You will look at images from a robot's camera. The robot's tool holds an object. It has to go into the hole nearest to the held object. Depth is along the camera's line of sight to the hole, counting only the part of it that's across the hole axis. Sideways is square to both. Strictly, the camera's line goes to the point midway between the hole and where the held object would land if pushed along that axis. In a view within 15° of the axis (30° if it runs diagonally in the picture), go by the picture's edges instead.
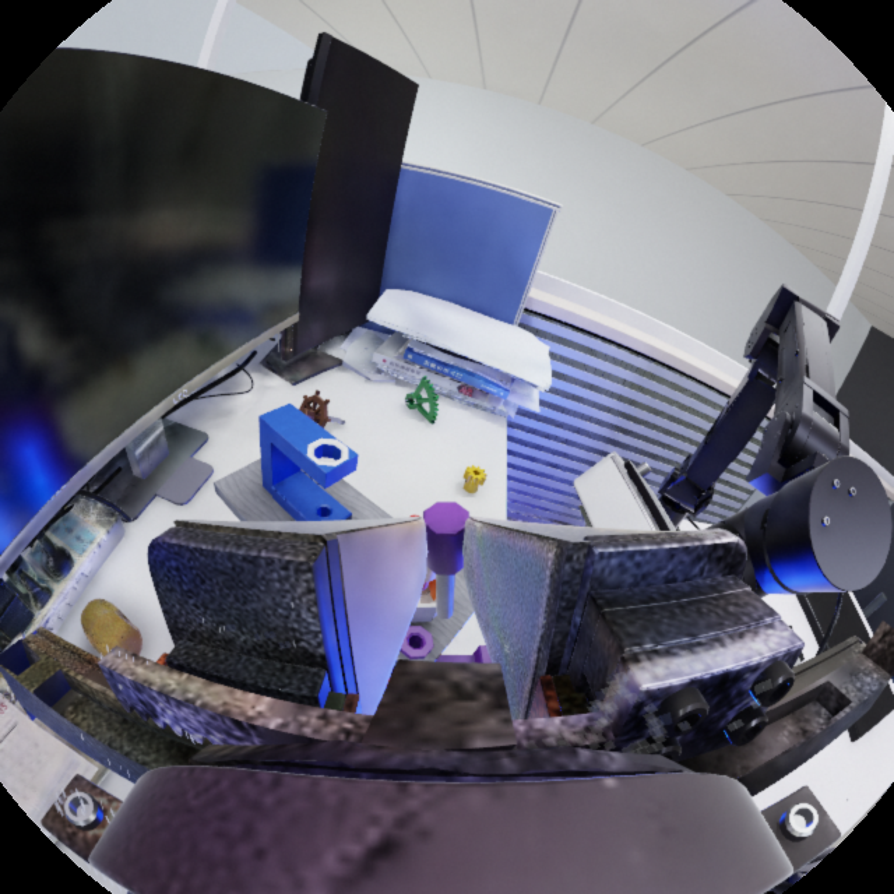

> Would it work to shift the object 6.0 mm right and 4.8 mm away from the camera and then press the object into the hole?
Not yet. That move goes the wrong way. Tilt the object's tail end 13 degrees right and 6 degrees away from the camera, pivoting on its leading end. Shift the object 6.0 mm left and 4.8 mm away from the camera. Then slide it straight in.
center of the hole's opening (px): x=416, y=641
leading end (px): x=444, y=615
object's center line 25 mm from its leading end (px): x=445, y=584
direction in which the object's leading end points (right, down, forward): [-0.01, 0.80, 0.61]
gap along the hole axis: 44.5 mm
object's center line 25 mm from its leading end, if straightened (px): x=461, y=585
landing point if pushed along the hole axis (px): x=422, y=653
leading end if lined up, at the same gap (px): x=436, y=600
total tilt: 14 degrees
